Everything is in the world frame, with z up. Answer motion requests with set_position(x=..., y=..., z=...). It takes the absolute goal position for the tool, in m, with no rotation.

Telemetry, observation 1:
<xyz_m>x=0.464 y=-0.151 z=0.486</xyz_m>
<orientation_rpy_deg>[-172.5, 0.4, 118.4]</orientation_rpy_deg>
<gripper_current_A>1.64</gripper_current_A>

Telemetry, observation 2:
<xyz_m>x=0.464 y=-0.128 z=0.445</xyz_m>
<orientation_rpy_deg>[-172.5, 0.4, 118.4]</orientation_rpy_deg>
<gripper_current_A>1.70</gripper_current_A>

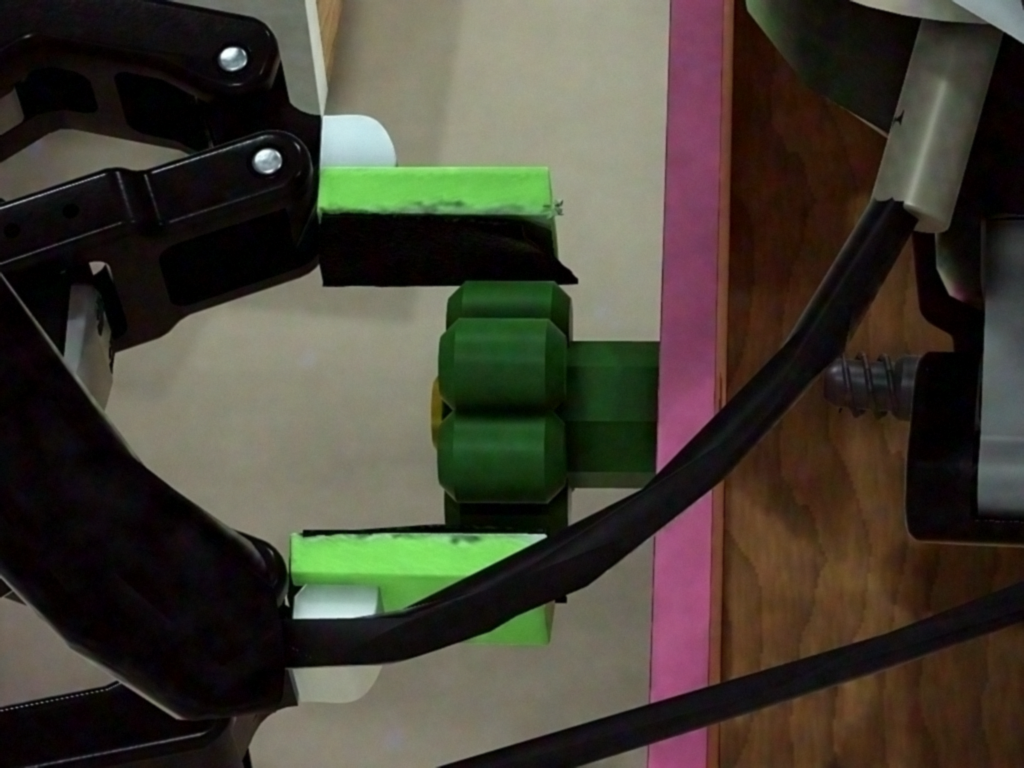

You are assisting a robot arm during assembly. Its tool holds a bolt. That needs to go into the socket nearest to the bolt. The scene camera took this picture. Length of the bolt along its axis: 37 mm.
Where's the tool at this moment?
x=0.464 y=-0.128 z=0.445

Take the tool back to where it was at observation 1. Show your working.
Now at x=0.464 y=-0.128 z=0.445
Move by x=0.000 y=-0.023 z=0.041
x: 0.464 + 0.000 = 0.464
y: -0.128 - 0.023 = -0.151
z: 0.445 + 0.041 = 0.486
Final answer: set_position(x=0.464, y=-0.151, z=0.486)
